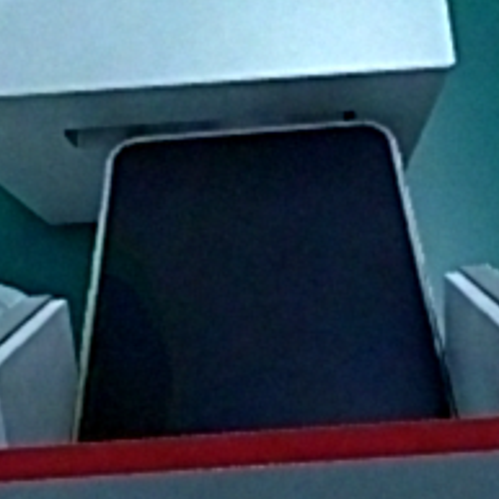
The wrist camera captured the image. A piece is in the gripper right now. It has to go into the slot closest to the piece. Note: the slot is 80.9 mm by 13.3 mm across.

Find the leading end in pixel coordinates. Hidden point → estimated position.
(250, 138)
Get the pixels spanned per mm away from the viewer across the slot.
1.6
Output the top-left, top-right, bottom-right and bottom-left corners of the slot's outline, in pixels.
(60, 129), (358, 110), (354, 132), (76, 150)
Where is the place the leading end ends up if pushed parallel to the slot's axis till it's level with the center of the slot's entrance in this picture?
(249, 128)
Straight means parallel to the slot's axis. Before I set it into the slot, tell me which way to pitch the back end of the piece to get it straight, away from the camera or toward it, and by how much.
Away from the camera by 20°
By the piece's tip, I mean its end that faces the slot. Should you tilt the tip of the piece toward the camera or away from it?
toward
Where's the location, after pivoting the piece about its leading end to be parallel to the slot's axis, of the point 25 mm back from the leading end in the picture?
(254, 223)
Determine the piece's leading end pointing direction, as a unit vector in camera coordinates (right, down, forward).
[-0.05, -0.82, 0.57]
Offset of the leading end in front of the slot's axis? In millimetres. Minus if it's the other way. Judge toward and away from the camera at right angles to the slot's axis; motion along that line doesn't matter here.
1.0
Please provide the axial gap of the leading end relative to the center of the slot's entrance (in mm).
3.0
